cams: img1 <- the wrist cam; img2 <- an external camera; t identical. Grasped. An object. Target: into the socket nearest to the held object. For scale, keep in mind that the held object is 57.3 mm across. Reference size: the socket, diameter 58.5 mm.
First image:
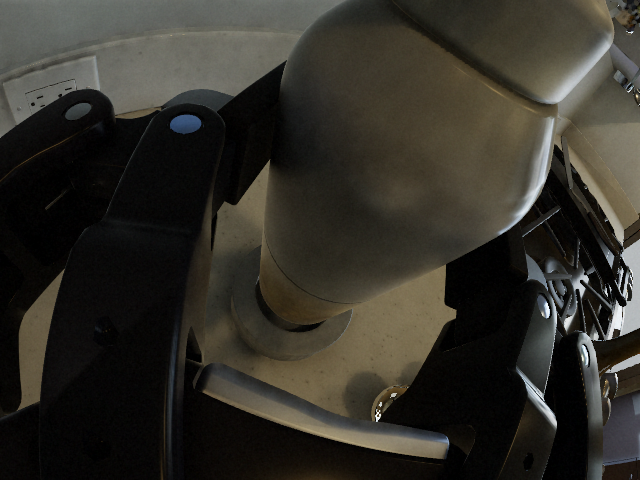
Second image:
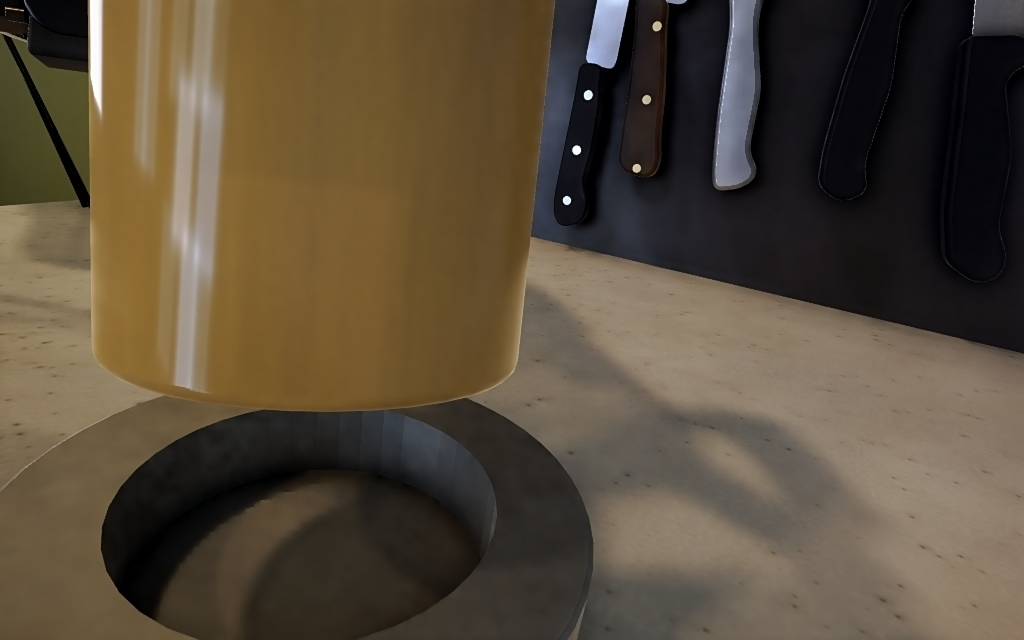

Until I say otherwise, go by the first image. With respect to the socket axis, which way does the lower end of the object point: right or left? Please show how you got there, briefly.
Lower end at (304, 280)
50 mm back along its center line: (321, 256)
If it were straight, that would be at (330, 241)
The difference has a component of 8.7 px left
At about 1.96 px/mm, that's 8.7 / 1.96 = 4.4 mm
Its top leans asin(4.4 / 50) = 5° that way, so its lower end points right
Final answer: Right
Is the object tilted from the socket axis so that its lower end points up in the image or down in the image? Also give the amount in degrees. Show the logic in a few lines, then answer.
Lower end at (304, 280)
50 mm back along its center line: (321, 256)
If it were straight, that would be at (330, 241)
The difference has a component of 15.4 px down in the image
At about 1.77 px/mm, that's 15.4 / 1.77 = 8.7 mm
Its top leans asin(8.7 / 50) = 10° that way, so its lower end points up in the image
Final answer: Up, 10°
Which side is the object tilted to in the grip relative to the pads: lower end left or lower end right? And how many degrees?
Right, 2°
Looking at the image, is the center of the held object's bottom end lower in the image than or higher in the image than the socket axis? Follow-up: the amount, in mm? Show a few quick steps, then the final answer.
Lower end at (304, 280), socket at (295, 292)
Gap along the axis ≈ 24.6 mm
Pushed straight in, it lands at (295, 293)
Its miss has a component of 0.7 px down in the image
Scale that way ≈ 1.29 px/mm
Offset = 0.7 / 1.29 = 0.5 mm
Final answer: Lower, 0.5 mm
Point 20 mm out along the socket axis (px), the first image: (303, 282)
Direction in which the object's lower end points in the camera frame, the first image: [-0.21, 0.36, 0.91]
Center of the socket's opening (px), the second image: (318, 492)
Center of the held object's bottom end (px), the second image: (326, 353)
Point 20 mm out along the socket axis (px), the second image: (323, 383)
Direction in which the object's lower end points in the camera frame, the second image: [-0.10, 0.98, 0.16]
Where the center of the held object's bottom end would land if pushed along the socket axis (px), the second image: (320, 489)
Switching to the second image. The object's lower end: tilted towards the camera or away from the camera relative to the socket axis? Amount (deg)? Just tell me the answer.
Towards, 11°
